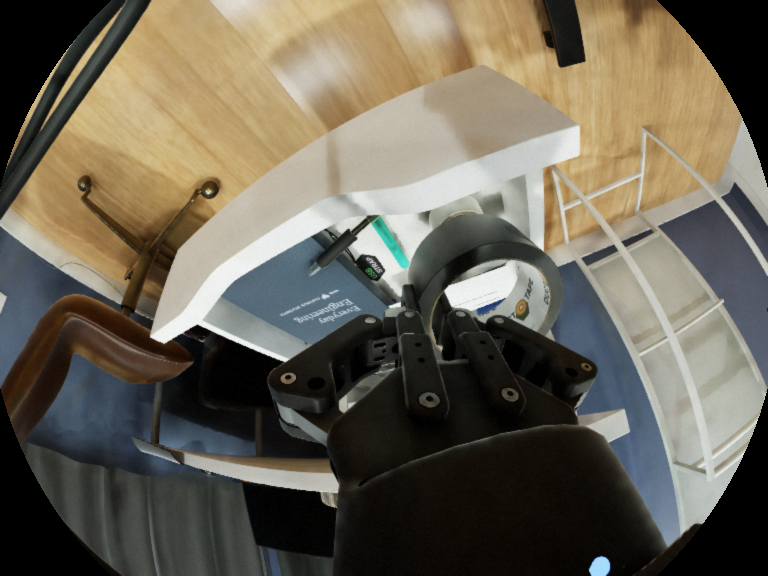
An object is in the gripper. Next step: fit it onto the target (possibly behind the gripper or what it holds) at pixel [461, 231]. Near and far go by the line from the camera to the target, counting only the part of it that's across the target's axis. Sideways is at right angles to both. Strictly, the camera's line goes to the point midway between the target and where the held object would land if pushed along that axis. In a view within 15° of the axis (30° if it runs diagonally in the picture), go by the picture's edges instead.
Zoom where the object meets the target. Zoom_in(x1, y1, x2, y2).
zoom_in(390, 130, 610, 350)
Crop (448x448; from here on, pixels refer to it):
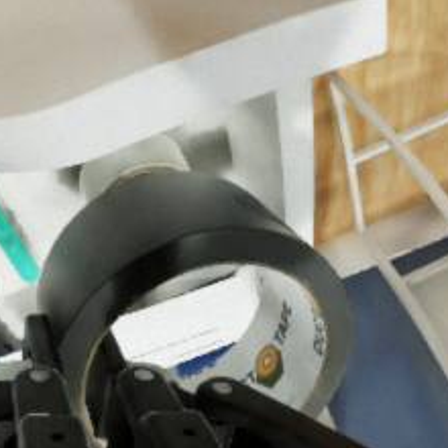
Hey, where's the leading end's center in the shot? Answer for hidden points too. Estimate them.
[168, 297]
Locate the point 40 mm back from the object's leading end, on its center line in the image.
[202, 363]
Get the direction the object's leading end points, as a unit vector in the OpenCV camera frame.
[-0.01, -0.54, 0.84]
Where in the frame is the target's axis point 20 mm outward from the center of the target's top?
[159, 242]
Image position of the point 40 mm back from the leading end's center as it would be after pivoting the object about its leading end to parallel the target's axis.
[200, 395]
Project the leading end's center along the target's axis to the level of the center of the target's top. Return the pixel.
[132, 203]
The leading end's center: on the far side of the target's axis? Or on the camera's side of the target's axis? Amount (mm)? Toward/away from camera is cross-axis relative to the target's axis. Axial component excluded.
Camera's side, 5.3 mm
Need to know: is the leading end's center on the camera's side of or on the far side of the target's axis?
Camera's side
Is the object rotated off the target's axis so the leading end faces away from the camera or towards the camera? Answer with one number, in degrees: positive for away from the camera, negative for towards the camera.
24
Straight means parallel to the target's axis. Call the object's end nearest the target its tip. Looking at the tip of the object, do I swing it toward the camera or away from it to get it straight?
Toward
